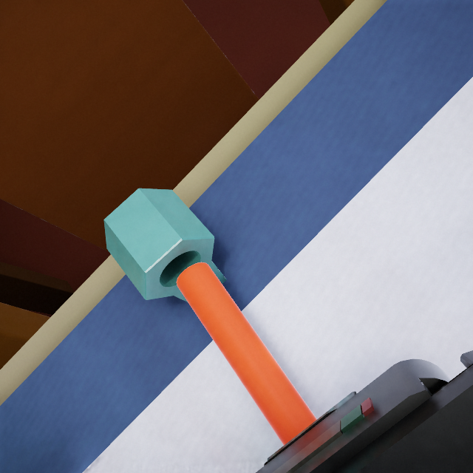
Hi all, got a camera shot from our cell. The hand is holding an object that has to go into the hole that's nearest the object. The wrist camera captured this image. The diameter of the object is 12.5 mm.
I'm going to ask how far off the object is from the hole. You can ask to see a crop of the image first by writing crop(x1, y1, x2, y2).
crop(80, 190, 290, 400)
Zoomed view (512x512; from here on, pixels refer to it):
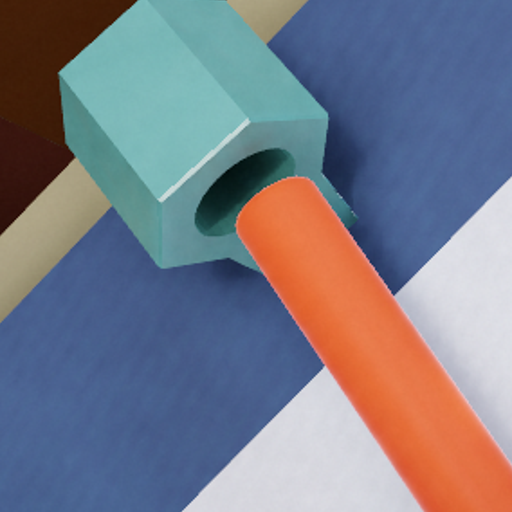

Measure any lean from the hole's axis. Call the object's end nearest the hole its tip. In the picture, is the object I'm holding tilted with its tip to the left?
No

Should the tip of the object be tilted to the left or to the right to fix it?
The tip should be tilted to the left.

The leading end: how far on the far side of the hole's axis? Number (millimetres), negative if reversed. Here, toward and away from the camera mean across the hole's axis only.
-4

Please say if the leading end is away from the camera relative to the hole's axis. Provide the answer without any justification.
No

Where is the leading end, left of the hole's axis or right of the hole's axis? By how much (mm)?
2 mm right

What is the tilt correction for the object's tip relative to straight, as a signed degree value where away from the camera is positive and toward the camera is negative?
+3°

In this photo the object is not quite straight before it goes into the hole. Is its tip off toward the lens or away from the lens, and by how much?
Toward the lens, 3°

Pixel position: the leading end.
(272, 203)

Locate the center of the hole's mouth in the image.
(245, 193)

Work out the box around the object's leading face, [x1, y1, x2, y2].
[232, 172, 311, 233]

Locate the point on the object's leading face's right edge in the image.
(309, 177)

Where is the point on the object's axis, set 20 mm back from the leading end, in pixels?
(350, 317)

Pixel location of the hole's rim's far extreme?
(263, 214)

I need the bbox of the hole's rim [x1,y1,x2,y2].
[194, 148, 295, 236]

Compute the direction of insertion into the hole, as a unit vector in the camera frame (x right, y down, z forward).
[-0.60, -0.65, 0.46]

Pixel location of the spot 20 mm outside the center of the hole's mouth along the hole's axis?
(328, 293)

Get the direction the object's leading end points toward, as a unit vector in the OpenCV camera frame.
[-0.55, -0.72, 0.42]

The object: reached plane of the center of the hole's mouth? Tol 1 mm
No

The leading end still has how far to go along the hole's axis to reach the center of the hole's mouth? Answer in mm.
6 mm

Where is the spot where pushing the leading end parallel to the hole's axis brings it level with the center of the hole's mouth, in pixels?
(248, 175)

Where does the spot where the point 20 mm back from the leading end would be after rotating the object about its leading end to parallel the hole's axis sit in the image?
(359, 307)
